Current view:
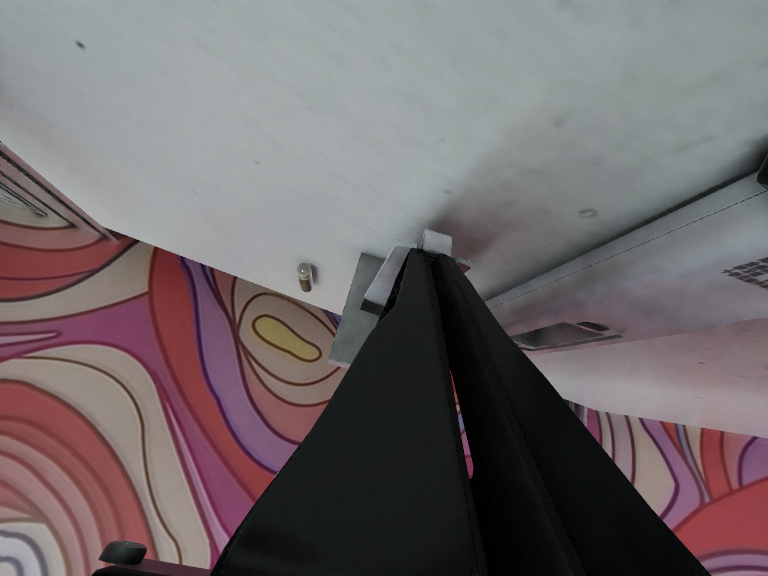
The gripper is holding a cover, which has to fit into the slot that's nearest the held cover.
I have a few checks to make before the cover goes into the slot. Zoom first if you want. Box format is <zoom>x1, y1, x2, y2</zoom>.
<zoom>300, 230, 440, 370</zoom>
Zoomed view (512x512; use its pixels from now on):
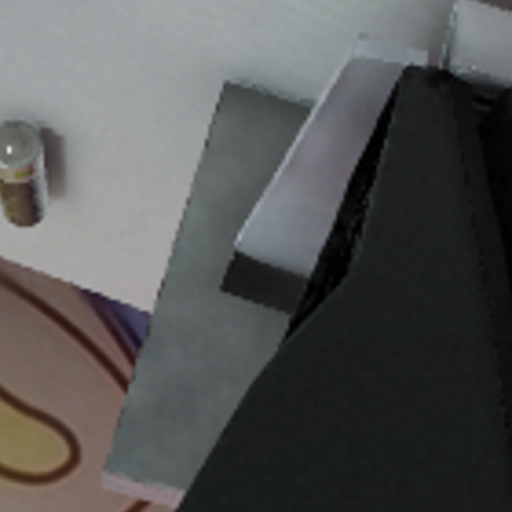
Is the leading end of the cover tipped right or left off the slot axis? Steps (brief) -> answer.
Leading end at (319, 272)
50 mm back along its center line: (449, 133)
If it were straight, that would be at (423, 146)
The difference has a component of 26.4 px right
At about 10.33 px/mm, that's 26.4 / 10.33 = 2.6 mm
Its tail end leans asin(2.6 / 50) = 3° that way, so its leading end points left
So: left
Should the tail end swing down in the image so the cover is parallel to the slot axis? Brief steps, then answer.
Leading end at (319, 272)
50 mm back along its center line: (449, 133)
If it were straight, that would be at (423, 146)
The difference has a component of 15.1 px up in the image
At about 10.04 px/mm, that's 15.1 / 10.04 = 1.5 mm
Its tail end leans asin(1.5 / 50) = 2° that way, so its leading end points down in the image
So: yes
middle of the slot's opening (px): (323, 296)
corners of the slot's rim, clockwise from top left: (234, 242), (423, 299), (412, 351), (218, 293)
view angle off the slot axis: 17°
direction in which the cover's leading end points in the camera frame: [-0.23, 0.31, 0.92]
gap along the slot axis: 10.7 mm
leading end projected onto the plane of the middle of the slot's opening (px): (305, 289)
